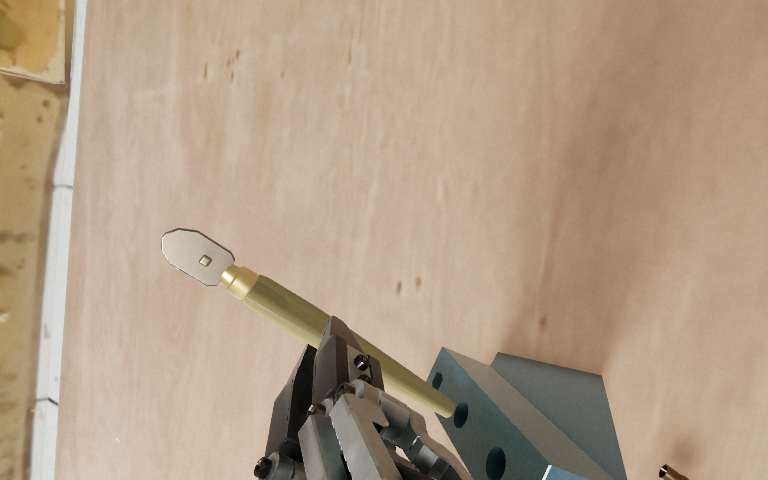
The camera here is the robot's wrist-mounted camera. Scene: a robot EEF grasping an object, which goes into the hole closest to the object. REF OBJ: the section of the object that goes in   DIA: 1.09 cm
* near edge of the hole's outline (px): (467, 417)
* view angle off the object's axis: 52°
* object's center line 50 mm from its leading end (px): (371, 361)
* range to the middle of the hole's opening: 21.7 cm
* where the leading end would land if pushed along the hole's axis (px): (459, 413)
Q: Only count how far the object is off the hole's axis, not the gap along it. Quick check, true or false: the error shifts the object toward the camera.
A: False
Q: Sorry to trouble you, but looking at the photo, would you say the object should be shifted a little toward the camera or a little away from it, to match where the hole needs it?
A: toward
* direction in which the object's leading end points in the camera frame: [0.76, 0.57, 0.31]
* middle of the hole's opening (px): (460, 414)
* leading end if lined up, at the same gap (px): (450, 410)
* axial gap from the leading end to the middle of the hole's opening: 6.1 mm
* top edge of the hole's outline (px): (464, 401)
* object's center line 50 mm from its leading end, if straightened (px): (358, 374)
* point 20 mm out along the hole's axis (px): (425, 401)
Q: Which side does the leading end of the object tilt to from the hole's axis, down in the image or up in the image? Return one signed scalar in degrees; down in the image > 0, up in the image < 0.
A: +8
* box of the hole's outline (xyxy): [453, 401, 468, 428]
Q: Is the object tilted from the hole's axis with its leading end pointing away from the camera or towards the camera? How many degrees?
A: away, 11°
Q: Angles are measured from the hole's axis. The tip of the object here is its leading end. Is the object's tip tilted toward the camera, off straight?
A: No.
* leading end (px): (448, 409)
